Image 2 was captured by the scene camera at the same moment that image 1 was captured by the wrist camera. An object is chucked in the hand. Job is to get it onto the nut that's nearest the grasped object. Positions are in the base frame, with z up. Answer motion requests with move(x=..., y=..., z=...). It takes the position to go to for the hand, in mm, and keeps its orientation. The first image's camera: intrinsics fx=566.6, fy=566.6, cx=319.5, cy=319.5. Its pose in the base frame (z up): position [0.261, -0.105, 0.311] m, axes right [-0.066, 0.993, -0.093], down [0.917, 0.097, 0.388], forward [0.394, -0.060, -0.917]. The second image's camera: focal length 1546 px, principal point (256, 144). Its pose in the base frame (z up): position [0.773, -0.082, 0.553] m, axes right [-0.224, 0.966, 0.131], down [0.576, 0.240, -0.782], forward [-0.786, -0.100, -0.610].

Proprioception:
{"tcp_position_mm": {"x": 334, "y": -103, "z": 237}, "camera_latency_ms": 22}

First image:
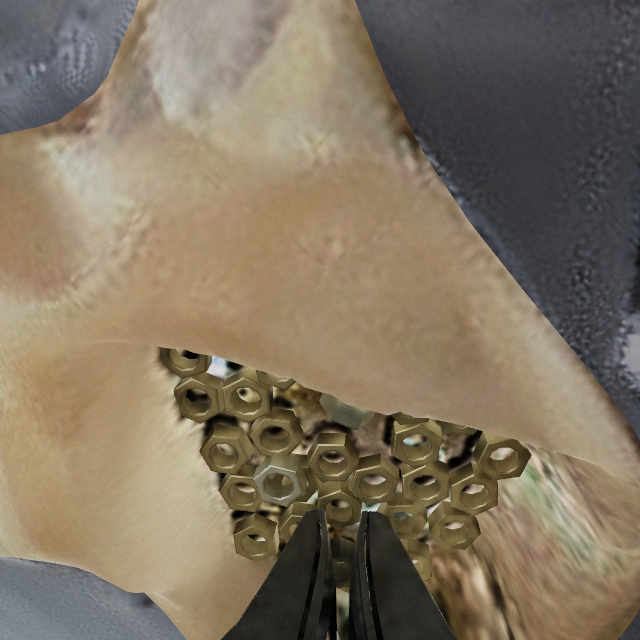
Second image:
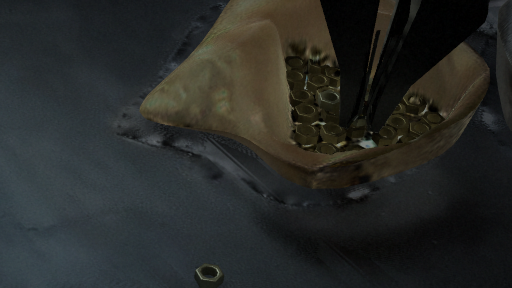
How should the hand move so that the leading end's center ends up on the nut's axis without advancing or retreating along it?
move(x=330, y=-104, z=237)
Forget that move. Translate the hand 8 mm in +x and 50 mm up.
move(x=342, y=-103, z=287)
